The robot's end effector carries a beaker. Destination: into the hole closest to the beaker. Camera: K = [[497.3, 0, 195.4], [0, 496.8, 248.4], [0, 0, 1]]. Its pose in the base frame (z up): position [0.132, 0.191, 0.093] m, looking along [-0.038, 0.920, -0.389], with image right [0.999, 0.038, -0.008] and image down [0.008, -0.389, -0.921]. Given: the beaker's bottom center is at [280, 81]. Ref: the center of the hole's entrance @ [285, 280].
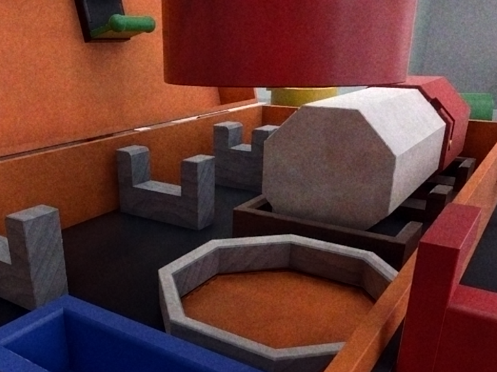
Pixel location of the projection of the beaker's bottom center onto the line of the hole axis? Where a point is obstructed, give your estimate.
[299, 83]

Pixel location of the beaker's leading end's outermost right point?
[403, 81]

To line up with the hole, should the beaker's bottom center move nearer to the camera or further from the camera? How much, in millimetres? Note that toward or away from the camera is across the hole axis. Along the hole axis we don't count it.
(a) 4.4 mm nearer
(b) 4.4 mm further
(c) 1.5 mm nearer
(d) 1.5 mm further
a

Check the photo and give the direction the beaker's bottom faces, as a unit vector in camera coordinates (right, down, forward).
[0.01, 0.93, 0.36]

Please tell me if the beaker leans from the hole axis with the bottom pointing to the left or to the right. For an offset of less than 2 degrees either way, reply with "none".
none

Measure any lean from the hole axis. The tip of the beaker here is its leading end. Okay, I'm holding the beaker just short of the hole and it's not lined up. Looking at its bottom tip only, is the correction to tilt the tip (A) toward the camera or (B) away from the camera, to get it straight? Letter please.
B

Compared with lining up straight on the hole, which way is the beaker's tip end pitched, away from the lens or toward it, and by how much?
Toward the lens, 2°

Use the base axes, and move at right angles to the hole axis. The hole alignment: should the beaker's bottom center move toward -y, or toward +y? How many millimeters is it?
-y, 5.0 mm

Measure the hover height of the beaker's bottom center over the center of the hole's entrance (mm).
50.8 mm

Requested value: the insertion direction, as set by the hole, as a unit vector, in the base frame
[0.00, 0.00, -1.00]

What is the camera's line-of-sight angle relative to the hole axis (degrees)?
64 degrees

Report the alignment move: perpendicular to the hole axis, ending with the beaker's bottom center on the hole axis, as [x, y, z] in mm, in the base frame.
[3.7, -5.0, 0.0]

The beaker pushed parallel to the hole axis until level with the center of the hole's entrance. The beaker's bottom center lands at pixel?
[269, 272]
